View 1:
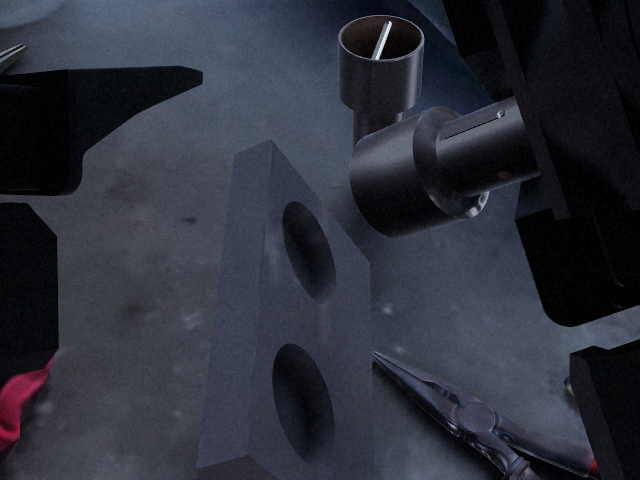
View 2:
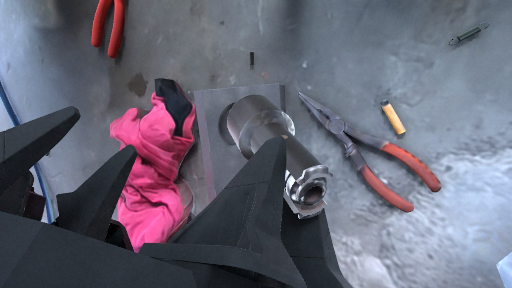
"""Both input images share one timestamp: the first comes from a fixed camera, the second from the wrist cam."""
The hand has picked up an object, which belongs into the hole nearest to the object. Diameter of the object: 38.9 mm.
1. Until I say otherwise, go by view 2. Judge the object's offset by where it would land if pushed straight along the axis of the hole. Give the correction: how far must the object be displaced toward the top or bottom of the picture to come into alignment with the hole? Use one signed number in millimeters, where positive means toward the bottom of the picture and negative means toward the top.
+5.8 mm

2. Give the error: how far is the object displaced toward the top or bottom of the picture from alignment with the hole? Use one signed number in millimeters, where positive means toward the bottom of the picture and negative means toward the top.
-5.8 mm

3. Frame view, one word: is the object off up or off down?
up

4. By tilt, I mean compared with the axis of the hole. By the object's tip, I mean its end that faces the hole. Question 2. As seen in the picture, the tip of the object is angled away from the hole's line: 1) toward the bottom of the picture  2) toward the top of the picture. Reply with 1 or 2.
2

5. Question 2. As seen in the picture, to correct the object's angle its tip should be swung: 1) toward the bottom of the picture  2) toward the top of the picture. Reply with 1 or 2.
1

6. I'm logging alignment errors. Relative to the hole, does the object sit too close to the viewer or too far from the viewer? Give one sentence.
It sits too close to the viewer.

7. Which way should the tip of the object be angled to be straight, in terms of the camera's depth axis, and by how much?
Toward the camera, 11°

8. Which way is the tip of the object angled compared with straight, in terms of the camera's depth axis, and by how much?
Away from the camera, 11°

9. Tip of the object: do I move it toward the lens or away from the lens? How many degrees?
Toward the lens, 11°
